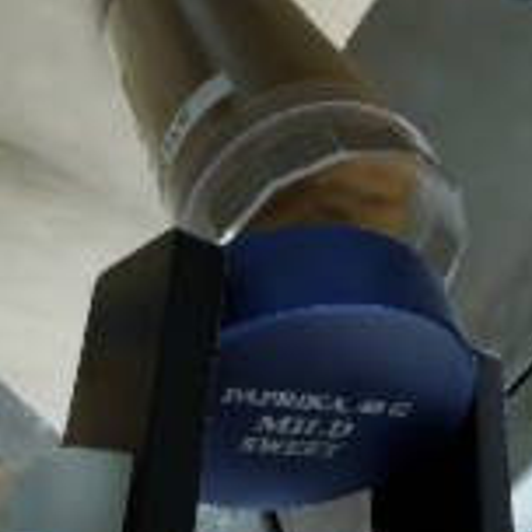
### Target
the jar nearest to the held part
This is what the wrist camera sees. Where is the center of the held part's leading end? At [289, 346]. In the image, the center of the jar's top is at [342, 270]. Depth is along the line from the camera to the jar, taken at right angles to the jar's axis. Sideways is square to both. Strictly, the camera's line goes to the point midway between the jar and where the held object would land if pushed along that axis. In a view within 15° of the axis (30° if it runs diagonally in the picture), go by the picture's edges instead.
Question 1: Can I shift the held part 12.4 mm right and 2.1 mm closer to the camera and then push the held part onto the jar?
Not yet. Tilt the held part's rear end 9° right and 3° closer to the camera, pivoting on its leading end. Then make that move, and slide it straight on.

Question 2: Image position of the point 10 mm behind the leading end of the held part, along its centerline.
[302, 402]

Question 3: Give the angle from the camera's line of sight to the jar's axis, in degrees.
44

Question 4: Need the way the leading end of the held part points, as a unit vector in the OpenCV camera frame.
[-0.17, -0.68, 0.72]

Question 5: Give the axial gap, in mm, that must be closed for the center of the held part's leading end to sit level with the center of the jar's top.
6.9 mm

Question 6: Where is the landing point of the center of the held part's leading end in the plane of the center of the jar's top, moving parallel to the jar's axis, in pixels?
[275, 316]

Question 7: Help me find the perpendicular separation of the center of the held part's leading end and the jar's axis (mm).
12.6
